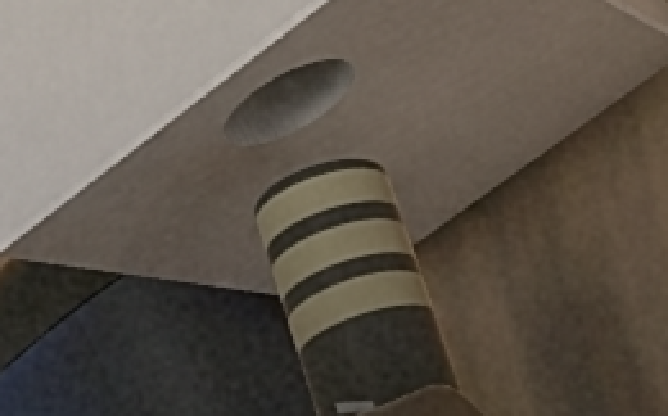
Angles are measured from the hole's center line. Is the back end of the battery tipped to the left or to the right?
left

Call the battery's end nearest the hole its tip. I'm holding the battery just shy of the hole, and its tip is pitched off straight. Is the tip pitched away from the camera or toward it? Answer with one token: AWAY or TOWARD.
AWAY

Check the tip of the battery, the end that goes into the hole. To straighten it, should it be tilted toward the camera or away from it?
Toward the camera

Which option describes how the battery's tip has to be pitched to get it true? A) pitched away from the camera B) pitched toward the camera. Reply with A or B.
B

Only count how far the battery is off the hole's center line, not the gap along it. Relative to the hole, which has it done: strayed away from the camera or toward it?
toward

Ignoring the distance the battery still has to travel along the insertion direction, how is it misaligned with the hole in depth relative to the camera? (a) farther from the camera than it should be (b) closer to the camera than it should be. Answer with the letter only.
b

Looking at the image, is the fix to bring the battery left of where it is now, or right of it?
The fix is to bring it right.
